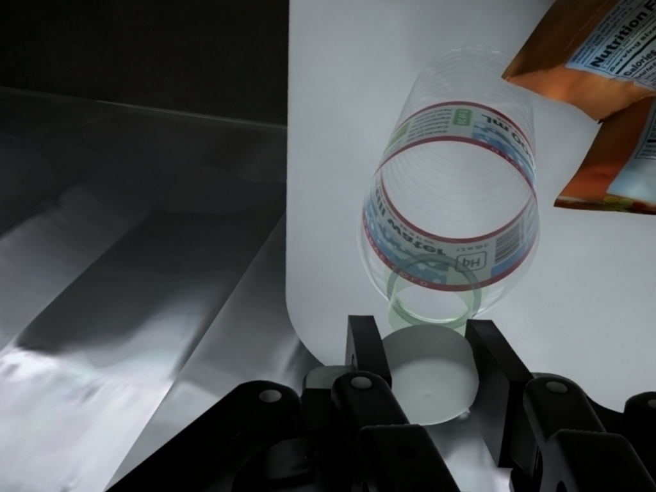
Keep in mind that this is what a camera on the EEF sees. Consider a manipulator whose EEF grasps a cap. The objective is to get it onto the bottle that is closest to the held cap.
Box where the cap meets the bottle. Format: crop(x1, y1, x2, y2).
crop(270, 140, 540, 410)
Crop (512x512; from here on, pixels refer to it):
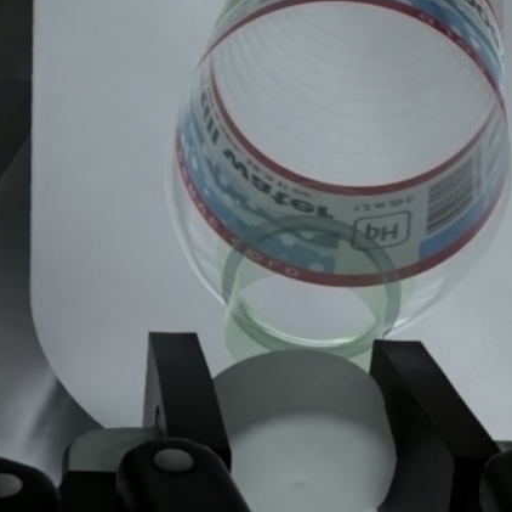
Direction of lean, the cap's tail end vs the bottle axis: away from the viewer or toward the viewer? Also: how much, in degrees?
Away, 3 degrees
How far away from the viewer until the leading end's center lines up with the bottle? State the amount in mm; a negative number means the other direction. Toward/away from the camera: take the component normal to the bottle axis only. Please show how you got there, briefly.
Leading end at x=286, y=419, bottle at x=309, y=294
Gap along the axis ≈ 26.6 mm
Pushed straight on, it lands at x=309, y=305
Its miss has a component of 11.1 px away from the viewer
Scale that way ≈ 4.97 px/mm
Offset = 11.1 / 4.97 = 2.2 mm
So: -2.2
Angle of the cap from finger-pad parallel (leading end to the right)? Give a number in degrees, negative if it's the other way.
0
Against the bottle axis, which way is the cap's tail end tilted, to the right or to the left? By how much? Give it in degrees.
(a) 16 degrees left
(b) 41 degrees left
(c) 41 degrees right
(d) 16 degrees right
d
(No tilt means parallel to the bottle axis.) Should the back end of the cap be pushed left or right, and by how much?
Left, 16°
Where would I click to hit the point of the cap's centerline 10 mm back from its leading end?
x=296, y=475
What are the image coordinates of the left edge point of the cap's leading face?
x=189, y=417
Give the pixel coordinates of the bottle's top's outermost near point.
x=323, y=221
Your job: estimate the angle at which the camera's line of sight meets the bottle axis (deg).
37 degrees
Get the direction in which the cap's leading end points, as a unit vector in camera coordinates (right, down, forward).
[-0.02, -0.60, 0.80]
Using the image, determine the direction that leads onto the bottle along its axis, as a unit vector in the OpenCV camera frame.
[0.26, -0.53, 0.81]
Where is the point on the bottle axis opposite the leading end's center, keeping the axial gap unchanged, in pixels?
x=286, y=407
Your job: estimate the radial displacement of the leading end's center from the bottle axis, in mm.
2.3 mm
